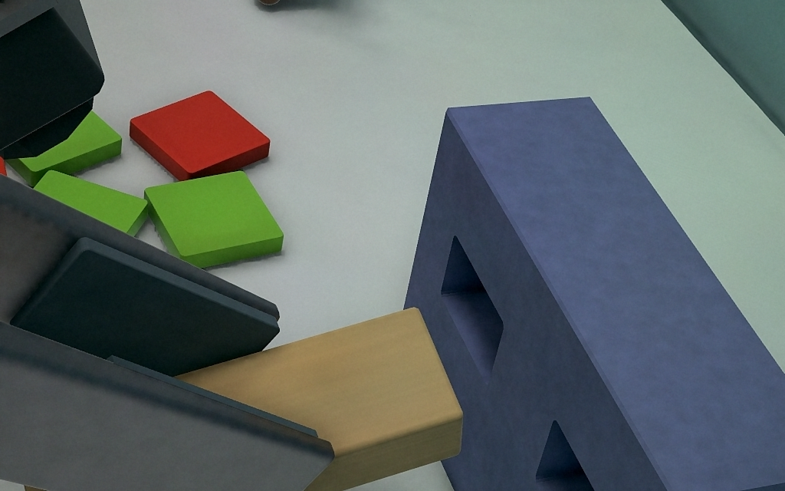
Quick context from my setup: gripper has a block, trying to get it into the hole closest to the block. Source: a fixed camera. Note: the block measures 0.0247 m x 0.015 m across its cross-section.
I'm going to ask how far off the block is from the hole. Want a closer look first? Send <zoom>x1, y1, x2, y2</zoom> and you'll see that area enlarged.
<zoom>190, 101, 580, 491</zoom>
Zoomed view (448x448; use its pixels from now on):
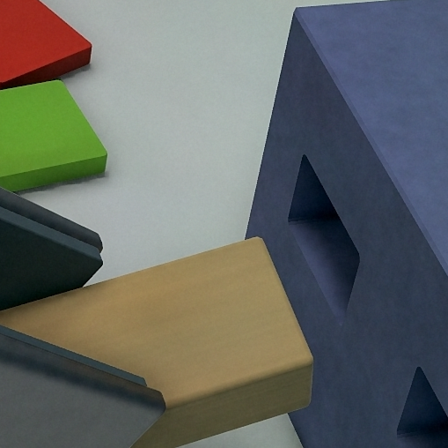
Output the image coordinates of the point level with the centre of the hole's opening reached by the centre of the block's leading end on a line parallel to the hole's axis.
(359, 309)
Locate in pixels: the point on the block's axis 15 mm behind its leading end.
(197, 346)
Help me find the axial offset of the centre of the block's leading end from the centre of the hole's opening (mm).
12.5 mm
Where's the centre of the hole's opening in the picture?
(322, 238)
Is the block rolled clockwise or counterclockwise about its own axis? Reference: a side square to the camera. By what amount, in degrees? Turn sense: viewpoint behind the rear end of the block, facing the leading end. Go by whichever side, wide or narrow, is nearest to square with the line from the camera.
Counterclockwise, 29°
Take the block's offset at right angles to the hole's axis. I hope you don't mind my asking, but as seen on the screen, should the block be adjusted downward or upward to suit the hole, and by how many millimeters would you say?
Upward, 12.2 mm
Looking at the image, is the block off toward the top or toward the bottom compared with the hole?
It's off toward the bottom of the image.
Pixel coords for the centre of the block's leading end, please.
(287, 319)
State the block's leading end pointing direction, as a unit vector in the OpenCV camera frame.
[0.95, -0.27, 0.19]
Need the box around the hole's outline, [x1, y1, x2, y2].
[286, 150, 361, 329]
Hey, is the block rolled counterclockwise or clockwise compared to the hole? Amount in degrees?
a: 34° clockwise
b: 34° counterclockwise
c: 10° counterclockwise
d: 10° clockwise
d
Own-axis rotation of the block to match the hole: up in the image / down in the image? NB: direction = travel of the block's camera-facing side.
Up
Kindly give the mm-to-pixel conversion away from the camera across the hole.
2.3
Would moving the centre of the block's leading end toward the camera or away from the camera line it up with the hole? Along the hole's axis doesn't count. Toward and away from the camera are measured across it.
Away
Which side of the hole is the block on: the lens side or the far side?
the lens side
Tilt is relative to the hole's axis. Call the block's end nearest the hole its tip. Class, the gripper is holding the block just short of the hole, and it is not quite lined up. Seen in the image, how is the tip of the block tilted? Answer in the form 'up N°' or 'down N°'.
up 9°
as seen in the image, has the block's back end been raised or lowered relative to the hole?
it's been lowered.
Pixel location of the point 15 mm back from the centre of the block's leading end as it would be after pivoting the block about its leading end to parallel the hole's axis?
(197, 332)
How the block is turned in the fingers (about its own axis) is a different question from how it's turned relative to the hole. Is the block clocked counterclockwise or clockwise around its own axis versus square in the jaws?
Clockwise
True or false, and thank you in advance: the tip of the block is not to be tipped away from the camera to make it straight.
False
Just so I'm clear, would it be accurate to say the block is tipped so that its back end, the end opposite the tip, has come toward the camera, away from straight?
No
